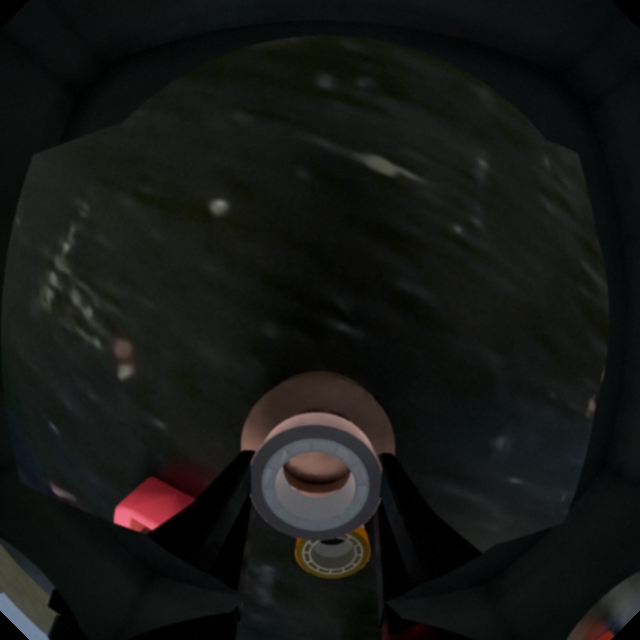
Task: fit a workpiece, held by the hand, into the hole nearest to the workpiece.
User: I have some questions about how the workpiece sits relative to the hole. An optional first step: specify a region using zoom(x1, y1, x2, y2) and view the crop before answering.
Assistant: zoom(230, 330, 440, 540)
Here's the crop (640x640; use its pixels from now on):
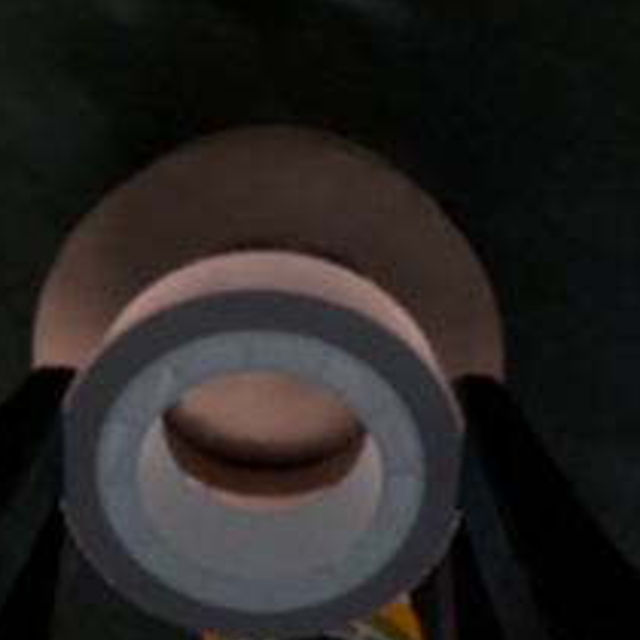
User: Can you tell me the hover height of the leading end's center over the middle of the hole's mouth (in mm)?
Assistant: 34.4 mm
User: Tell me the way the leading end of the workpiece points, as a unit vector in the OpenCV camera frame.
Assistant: [0.02, 0.11, 0.99]
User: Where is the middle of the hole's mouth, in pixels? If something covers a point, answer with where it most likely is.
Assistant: (266, 374)
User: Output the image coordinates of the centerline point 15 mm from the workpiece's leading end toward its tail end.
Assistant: (260, 473)
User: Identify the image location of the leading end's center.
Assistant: (264, 421)
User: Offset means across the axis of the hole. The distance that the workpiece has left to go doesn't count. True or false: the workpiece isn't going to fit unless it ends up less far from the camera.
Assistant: False
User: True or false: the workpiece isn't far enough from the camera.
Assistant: True
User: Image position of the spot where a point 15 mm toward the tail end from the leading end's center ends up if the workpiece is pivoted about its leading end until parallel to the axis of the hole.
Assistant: (260, 473)
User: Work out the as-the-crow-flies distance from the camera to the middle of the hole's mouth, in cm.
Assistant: 14.9 cm
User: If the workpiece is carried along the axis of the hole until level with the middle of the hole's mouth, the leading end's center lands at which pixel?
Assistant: (272, 339)
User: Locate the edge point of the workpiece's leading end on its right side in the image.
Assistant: (443, 432)
